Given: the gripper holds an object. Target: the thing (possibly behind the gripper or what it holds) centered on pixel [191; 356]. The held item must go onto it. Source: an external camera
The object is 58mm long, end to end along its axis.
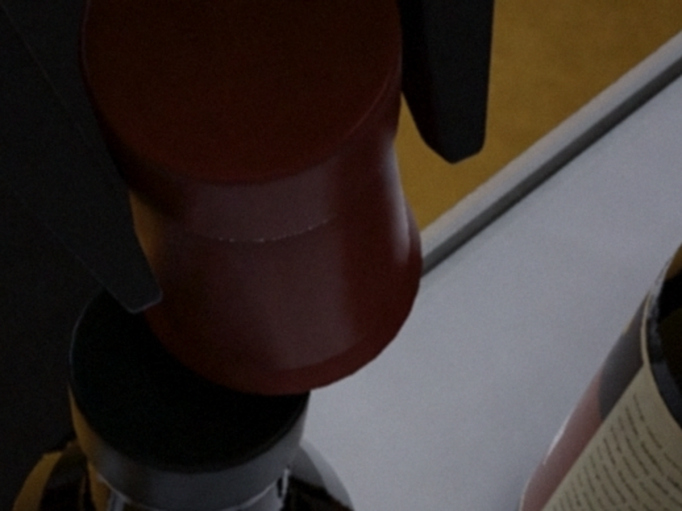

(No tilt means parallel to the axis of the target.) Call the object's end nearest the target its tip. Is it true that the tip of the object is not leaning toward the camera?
Yes

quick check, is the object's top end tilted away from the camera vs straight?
no

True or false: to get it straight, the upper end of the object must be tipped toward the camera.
False

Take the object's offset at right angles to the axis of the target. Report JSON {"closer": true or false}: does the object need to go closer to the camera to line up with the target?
{"closer": true}

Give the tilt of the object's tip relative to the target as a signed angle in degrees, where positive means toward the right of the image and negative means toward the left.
+7°

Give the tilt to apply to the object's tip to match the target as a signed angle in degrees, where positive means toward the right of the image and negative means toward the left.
-7°

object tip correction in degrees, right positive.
-7

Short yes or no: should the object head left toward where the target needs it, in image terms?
Yes

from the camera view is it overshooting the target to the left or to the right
to the right

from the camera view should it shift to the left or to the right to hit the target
to the left
